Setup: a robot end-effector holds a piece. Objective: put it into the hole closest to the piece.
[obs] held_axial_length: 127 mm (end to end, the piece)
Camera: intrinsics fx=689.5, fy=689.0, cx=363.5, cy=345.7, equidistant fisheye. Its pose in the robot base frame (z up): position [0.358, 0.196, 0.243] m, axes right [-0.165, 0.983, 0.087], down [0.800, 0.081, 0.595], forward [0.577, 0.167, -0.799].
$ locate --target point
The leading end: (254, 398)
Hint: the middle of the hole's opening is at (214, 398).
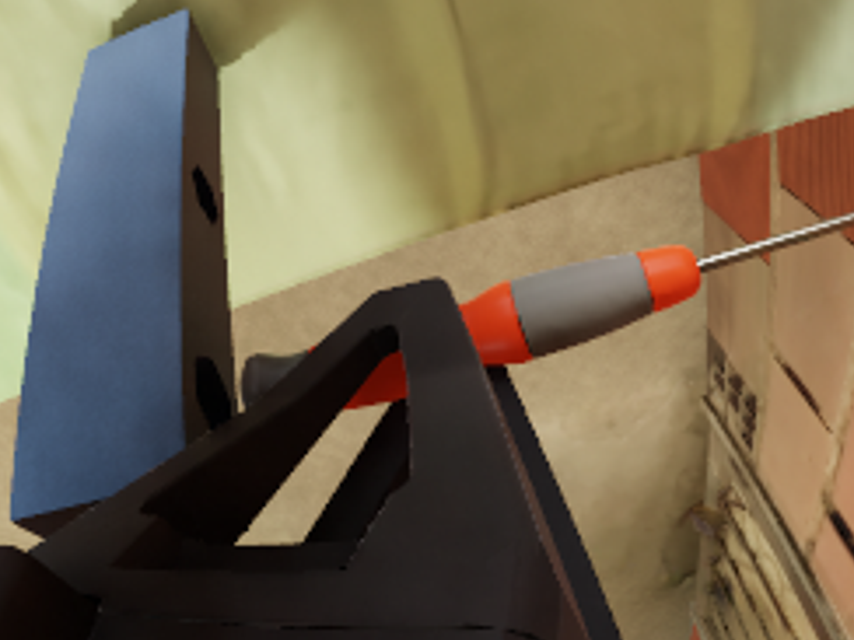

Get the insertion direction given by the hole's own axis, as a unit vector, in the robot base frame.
[0.44, -0.90, 0.00]
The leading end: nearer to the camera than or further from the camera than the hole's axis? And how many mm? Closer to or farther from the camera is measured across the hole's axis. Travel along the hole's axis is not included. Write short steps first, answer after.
Leading end at (254, 398), hole at (214, 398)
Gap along the axis ≈ 8.0 mm
Pushed straight in, it lands at (217, 409)
Its miss has a component of 0.1 px further from the camera
Scale that way ≈ 1.66 px/mm
Offset = 0.1 / 1.66 = 0.1 mm
=> further, 0.1 mm
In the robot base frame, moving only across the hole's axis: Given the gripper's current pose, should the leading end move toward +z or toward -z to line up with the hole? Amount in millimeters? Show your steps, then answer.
Move toward the bottom of the picture ≈ -2.3 mm, along [0.71, 0.35, 0.61]
Move further from the camera ≈ -0.1 mm, along [0.55, 0.27, -0.79]
z: -2.3 × 0.61 + -0.1 × -0.79 = -1.3 mm
=> -z, 1.3 mm
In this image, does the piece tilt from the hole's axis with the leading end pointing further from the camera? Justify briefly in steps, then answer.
If it were straight, the piece would be seen about 74° from end-on
It's seen about 62° from end-on
Its back end leans 74 - 62 = 12° nearer to the camera, so its leading end points further from the camera
=> yes
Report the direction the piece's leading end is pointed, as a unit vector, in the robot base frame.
[0.55, -0.82, -0.16]
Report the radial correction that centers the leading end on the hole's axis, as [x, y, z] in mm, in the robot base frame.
[-1.7, -0.8, -1.4]
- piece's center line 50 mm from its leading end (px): (504, 325)
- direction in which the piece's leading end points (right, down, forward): [-0.91, 0.28, 0.31]
